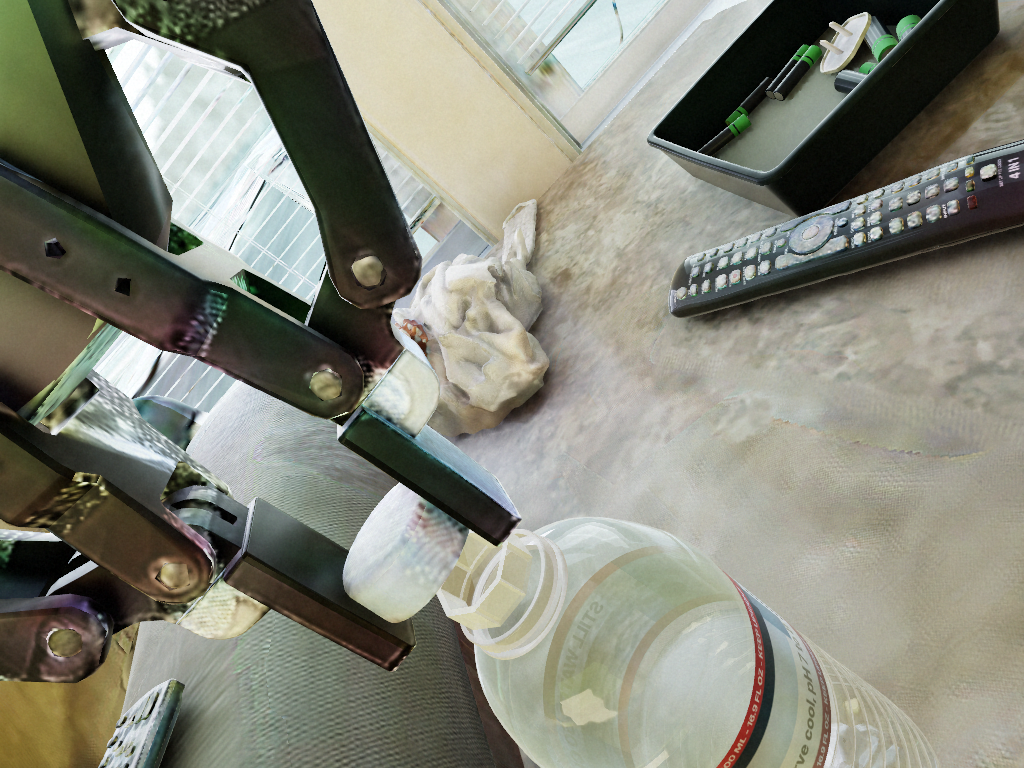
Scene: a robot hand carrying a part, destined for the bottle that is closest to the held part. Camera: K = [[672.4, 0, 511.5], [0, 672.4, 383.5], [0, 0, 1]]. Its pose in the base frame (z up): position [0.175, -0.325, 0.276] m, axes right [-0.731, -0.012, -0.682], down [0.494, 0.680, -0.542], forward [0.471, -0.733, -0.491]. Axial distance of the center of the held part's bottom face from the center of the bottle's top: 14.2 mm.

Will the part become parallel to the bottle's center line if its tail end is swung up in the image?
no
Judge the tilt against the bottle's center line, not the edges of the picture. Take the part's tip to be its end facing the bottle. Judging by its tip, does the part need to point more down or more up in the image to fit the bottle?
up
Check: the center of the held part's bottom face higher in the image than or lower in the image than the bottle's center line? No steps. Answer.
lower
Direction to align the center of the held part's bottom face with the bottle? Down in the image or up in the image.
up
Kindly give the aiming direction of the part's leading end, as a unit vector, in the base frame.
[-0.09, 0.14, -0.99]
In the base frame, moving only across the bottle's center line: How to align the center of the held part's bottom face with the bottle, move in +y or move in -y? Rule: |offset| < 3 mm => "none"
-y
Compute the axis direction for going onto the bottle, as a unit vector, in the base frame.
[0.00, 0.00, -1.00]
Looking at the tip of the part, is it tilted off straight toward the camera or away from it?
Toward
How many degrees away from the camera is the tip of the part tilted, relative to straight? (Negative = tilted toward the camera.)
-9°
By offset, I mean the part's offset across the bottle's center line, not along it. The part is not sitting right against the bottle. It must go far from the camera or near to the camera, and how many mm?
Far from the camera, by 5.4 mm.
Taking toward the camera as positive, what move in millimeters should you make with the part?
-5.4 mm
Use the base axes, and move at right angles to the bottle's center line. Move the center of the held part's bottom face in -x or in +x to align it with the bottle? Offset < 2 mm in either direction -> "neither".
+x
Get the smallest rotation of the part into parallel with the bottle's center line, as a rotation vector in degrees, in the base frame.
[-8, -5, 0]
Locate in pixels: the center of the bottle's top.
[471, 567]
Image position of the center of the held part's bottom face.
[426, 557]
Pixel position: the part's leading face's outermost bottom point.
[387, 620]
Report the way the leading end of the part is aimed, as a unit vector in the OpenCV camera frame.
[0.73, 0.59, 0.34]
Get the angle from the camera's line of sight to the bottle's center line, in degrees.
55°
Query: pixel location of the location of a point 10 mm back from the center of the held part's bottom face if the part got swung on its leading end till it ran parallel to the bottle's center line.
[386, 535]
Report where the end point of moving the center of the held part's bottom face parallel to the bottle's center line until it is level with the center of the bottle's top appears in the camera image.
[478, 586]
